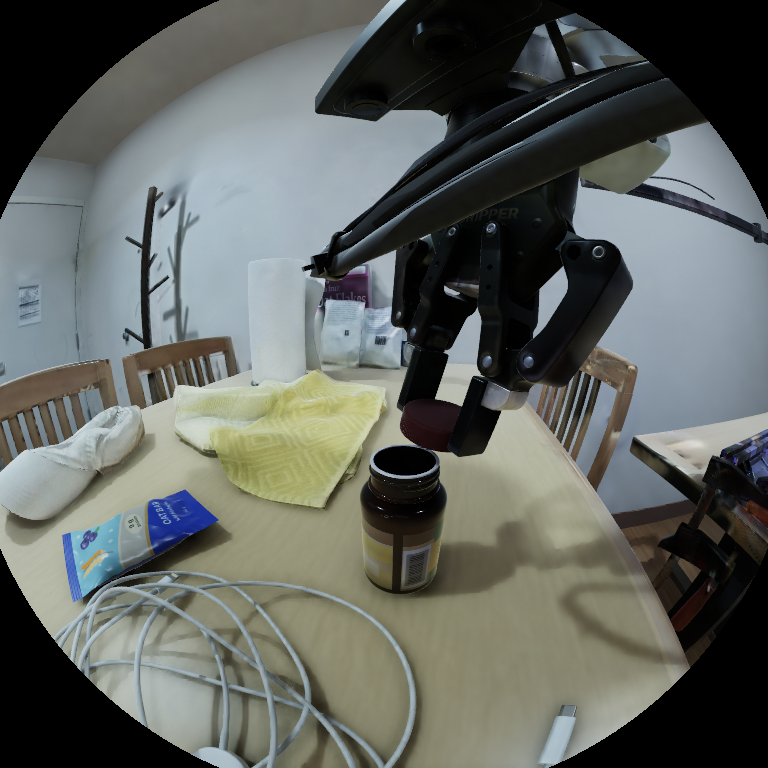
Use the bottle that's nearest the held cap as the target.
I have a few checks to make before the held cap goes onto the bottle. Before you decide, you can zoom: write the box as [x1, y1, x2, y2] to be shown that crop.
[310, 360, 540, 590]
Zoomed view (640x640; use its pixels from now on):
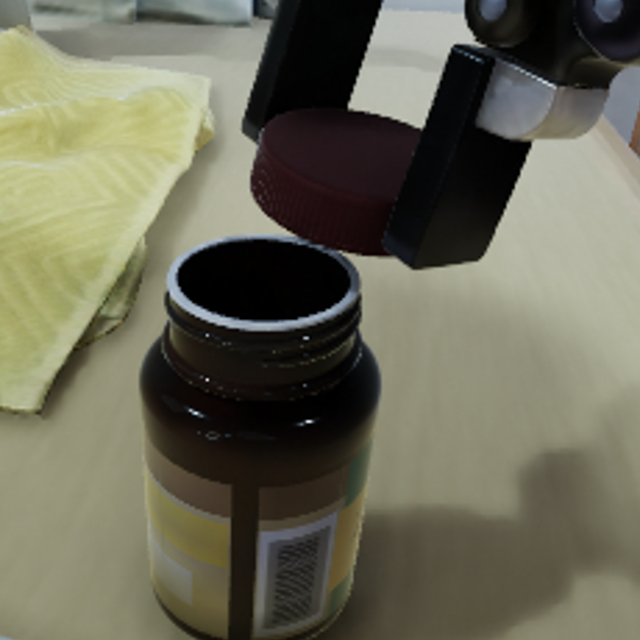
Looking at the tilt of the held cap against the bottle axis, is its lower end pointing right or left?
left
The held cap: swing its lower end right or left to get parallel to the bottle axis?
right
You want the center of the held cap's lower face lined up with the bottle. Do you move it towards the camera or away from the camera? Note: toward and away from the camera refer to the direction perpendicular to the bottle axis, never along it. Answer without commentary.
towards
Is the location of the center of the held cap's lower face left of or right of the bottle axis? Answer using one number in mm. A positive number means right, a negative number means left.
16.2
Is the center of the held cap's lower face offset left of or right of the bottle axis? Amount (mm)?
right, 16.2 mm
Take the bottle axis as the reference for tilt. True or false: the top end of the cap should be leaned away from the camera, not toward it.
True
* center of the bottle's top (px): (263,275)
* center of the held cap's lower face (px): (355,199)
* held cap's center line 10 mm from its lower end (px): (366,152)
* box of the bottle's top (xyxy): [166, 233, 361, 327]
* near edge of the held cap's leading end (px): (356,255)
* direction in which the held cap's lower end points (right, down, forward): [-0.13, 0.93, 0.33]
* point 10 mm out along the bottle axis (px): (265,226)
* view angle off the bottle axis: 61.1°
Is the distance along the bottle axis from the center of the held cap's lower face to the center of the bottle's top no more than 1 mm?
no
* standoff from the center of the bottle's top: 9.5 mm
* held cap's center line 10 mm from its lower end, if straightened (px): (358,150)
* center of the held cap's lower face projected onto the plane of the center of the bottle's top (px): (351,243)
